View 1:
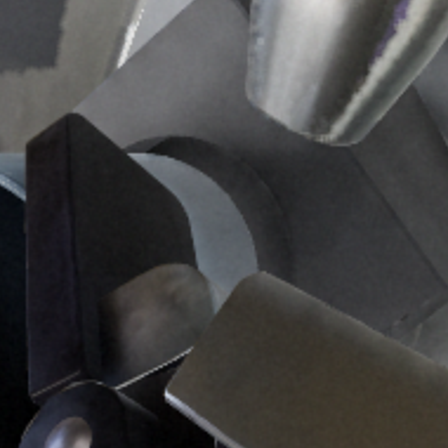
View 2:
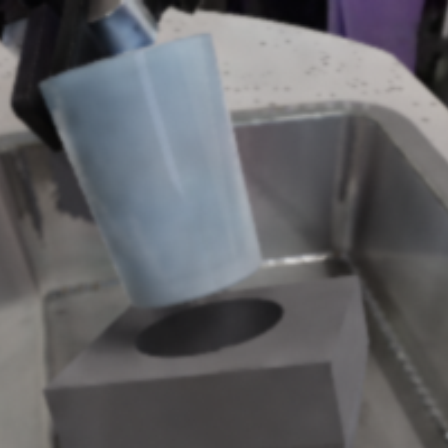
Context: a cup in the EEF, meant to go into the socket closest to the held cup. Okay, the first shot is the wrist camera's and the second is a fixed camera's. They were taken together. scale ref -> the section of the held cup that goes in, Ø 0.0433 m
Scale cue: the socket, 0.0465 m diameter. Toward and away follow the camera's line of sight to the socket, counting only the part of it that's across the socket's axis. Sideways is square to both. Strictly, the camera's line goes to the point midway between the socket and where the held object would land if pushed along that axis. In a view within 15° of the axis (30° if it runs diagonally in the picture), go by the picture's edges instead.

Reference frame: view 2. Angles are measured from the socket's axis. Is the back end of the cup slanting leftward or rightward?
It slants leftward.
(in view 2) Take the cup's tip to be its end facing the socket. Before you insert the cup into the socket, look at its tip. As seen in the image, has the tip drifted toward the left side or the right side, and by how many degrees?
The right side, 4 degrees
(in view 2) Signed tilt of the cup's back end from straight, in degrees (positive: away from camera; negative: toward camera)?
+2°
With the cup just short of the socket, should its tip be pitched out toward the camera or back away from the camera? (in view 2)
Back away from the camera
